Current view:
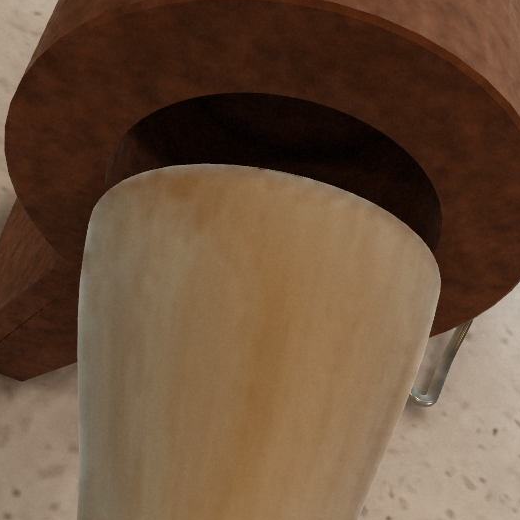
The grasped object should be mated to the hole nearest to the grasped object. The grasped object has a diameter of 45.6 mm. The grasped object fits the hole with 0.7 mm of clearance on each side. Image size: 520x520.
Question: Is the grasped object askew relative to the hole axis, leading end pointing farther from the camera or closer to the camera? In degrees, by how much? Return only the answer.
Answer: 11.9° closer
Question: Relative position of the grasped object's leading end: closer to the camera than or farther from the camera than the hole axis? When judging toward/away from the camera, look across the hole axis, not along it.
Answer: Closer
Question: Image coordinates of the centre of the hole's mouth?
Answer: (271,216)
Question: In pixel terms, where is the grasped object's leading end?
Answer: (267,240)
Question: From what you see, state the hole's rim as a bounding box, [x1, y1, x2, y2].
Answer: [105, 92, 442, 308]
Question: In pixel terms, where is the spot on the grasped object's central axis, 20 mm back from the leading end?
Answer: (238,386)
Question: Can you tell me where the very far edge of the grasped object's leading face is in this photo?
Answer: (256,299)
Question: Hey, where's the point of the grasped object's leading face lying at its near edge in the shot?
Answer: (283,158)
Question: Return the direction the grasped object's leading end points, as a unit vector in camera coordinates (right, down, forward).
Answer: [0.16, -0.89, 0.43]
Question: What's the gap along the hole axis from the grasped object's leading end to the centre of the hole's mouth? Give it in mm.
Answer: 7.1 mm
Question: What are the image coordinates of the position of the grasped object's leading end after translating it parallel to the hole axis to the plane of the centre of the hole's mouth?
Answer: (275,200)
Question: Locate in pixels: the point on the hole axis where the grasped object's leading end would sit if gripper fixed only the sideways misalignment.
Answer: (264,256)
